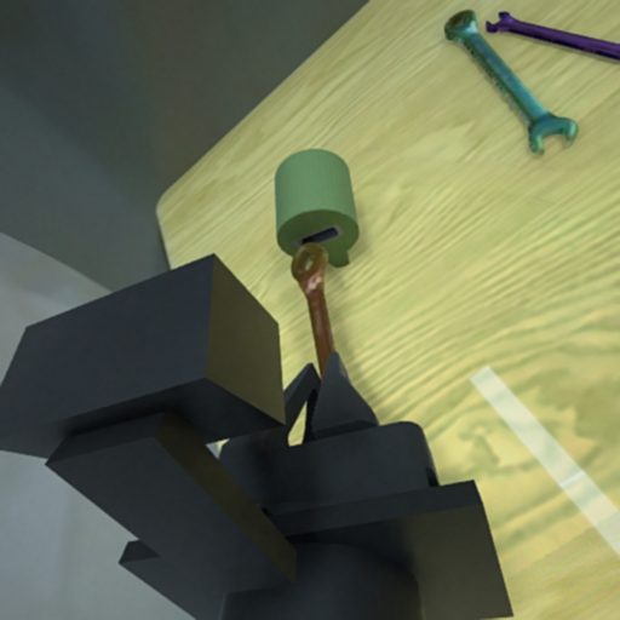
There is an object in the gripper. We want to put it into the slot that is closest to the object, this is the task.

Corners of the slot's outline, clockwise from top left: (296, 241), (333, 226), (339, 234), (303, 248)
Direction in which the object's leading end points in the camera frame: [-0.15, -0.86, 0.49]
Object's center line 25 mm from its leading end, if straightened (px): (308, 279)

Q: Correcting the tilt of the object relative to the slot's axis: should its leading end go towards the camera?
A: Yes

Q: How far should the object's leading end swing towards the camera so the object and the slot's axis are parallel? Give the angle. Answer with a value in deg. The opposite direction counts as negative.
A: 3

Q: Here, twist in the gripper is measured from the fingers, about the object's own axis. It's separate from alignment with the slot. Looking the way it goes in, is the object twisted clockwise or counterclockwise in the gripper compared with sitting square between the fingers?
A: It's twisted counterclockwise in the gripper.

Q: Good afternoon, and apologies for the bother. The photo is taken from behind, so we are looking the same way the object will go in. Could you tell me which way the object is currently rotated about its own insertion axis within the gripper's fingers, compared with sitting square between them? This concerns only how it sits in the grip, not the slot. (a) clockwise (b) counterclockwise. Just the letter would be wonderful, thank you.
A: b
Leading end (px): (306, 247)
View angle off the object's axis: 51°

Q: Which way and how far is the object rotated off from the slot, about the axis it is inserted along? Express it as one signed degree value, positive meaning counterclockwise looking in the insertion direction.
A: +15°

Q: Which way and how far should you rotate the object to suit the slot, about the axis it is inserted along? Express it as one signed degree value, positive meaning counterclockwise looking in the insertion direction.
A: -15°

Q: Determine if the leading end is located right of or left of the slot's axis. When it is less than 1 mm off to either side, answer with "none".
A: Left

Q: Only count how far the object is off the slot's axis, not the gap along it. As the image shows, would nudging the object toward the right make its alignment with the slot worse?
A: No
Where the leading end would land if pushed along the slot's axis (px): (305, 239)
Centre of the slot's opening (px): (318, 238)
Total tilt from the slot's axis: 6°
